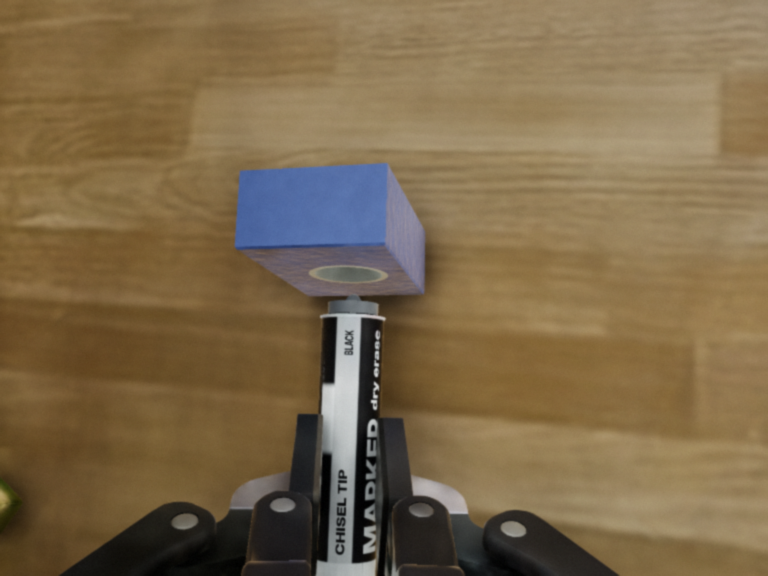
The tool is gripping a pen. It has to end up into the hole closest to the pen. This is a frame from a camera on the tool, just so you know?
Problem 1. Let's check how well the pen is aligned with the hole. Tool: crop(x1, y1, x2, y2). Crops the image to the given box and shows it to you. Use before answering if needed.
crop(120, 130, 540, 550)
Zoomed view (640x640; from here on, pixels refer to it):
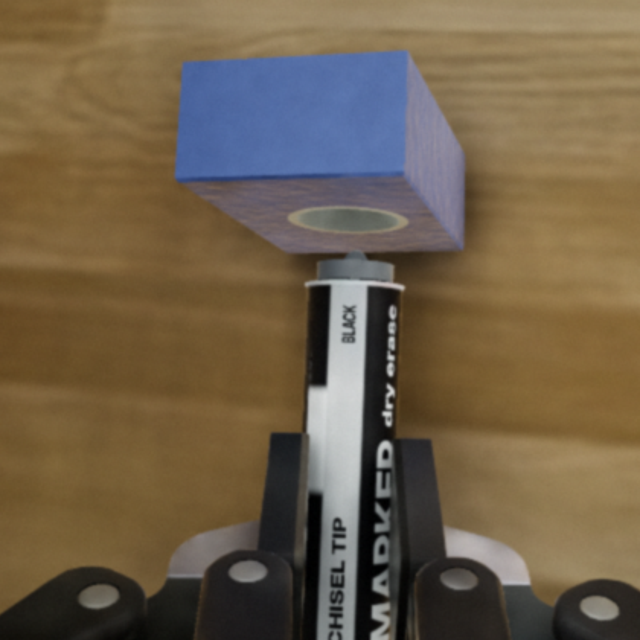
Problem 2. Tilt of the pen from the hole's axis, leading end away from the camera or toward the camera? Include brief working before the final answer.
If it were straight, the pen would be seen about 79° from end-on
It's seen about 82° from end-on
Its back end leans 82 - 79 = 3° away from the camera, so its leading end points toward the camera
So: Toward
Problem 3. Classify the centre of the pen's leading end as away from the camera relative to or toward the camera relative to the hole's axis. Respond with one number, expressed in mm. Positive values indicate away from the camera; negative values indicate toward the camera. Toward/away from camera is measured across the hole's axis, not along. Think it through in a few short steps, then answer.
Leading end at (356, 250), hole at (348, 220)
Gap along the axis ≈ 6.8 mm
Pushed straight in, it lands at (357, 213)
Its miss has a component of 7.7 px toward the camera
Scale that way ≈ 1.21 px/mm
Offset = 7.7 / 1.21 = 6.4 mm
So: -6.4
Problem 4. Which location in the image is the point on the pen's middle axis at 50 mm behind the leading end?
(345, 535)
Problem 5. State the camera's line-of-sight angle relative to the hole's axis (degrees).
77°
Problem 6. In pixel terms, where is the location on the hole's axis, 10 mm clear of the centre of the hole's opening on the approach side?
(346, 273)
